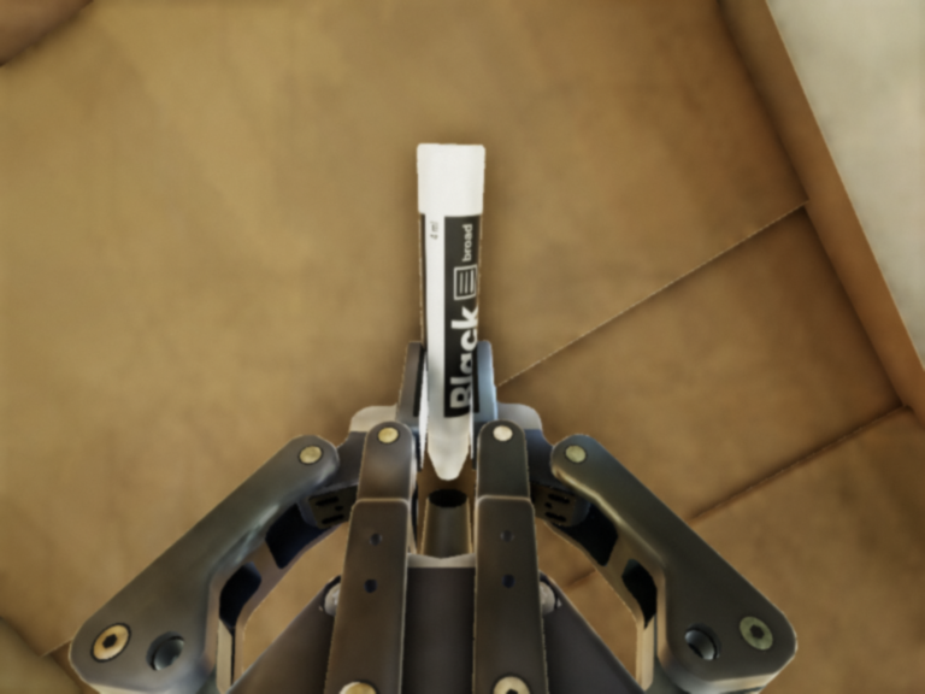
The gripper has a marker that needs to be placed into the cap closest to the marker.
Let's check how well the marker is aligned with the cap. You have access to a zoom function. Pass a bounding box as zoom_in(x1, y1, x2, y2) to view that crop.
zoom_in(360, 360, 550, 550)
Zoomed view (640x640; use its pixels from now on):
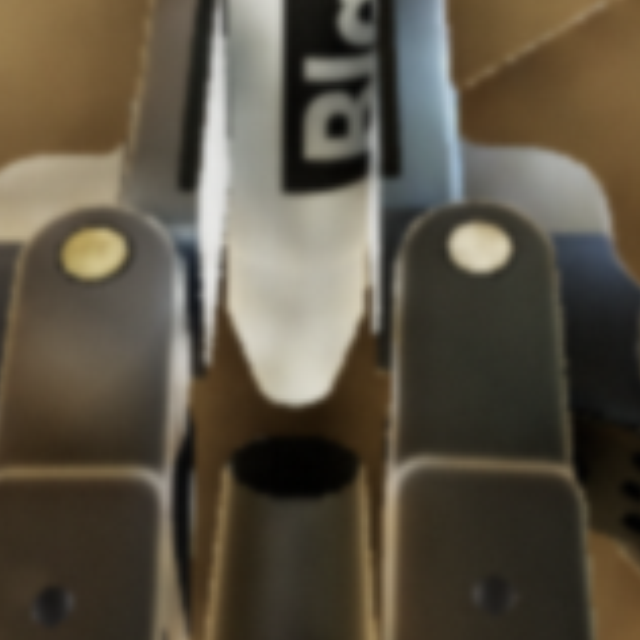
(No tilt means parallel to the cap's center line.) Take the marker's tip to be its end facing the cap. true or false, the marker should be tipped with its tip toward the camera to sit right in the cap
true
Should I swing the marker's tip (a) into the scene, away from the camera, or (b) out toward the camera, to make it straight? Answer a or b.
b
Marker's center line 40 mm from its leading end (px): (298, 46)
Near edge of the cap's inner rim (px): (293, 500)
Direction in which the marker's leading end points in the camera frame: [-0.02, 0.92, 0.40]
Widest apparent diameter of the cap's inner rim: 133 px
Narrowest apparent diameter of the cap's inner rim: 63 px
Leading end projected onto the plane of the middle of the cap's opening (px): (293, 476)
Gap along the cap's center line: 11 mm
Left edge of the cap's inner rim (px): (228, 466)
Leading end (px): (295, 380)
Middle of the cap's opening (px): (294, 467)
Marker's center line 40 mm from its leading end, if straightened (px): (304, 15)
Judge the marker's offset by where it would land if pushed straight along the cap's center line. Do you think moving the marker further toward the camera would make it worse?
Yes
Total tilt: 14°
